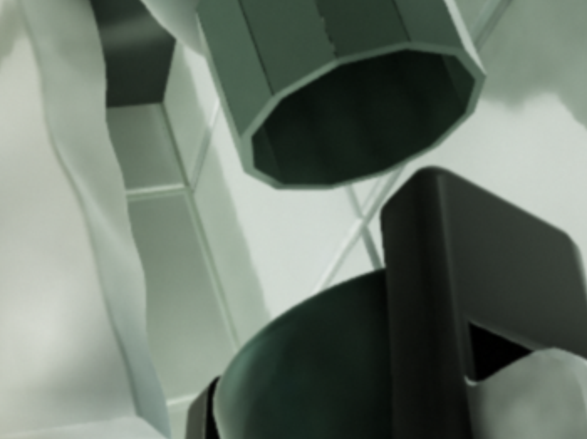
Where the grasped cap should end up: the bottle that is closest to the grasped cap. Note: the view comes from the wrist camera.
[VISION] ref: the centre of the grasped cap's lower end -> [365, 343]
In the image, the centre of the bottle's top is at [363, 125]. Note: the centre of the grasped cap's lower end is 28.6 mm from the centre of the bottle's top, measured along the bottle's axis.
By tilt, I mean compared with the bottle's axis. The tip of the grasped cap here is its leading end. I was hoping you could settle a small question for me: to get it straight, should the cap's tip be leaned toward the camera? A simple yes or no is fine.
Yes

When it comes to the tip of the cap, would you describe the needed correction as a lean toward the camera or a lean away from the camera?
Toward

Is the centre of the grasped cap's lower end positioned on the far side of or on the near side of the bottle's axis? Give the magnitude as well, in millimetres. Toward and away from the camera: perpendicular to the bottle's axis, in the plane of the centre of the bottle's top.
5 mm to the near side
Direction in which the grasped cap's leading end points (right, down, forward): [-0.33, -0.86, 0.40]
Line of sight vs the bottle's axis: 62 degrees
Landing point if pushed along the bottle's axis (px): [289, 133]
